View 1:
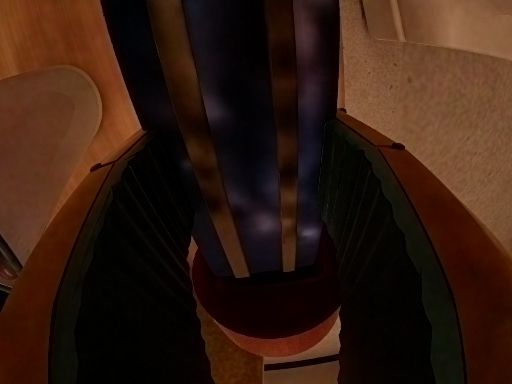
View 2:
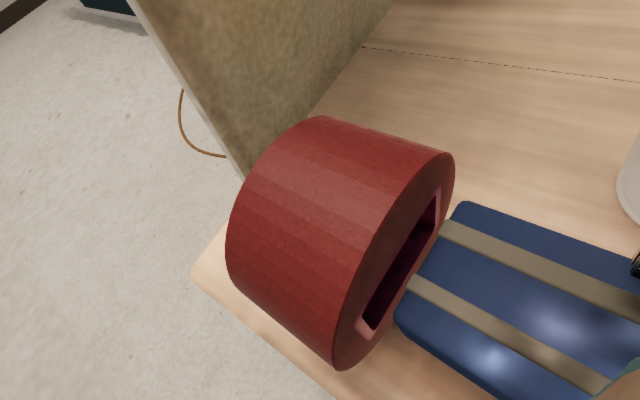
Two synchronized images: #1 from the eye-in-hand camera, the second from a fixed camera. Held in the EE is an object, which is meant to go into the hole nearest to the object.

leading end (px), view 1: [262, 250]
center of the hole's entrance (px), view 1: [271, 257]
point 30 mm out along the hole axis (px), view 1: [266, 224]
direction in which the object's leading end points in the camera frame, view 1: [0.11, 0.71, 0.70]
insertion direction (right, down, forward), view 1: [0.13, 0.75, 0.65]
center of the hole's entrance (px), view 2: [403, 264]
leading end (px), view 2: [429, 266]
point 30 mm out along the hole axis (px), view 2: [475, 303]
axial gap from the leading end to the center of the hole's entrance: 9.3 mm
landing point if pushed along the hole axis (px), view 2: [408, 255]
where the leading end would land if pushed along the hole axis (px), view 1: [264, 259]
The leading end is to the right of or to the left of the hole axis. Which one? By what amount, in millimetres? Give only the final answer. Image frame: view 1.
left, 4.4 mm
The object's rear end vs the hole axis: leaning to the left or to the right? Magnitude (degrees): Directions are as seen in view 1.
right, 0.9°
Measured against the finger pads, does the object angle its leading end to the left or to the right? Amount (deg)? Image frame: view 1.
0.0°
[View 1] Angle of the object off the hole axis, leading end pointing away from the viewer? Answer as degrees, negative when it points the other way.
4.1
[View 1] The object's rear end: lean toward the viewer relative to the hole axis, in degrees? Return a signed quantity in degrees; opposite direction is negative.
4.1
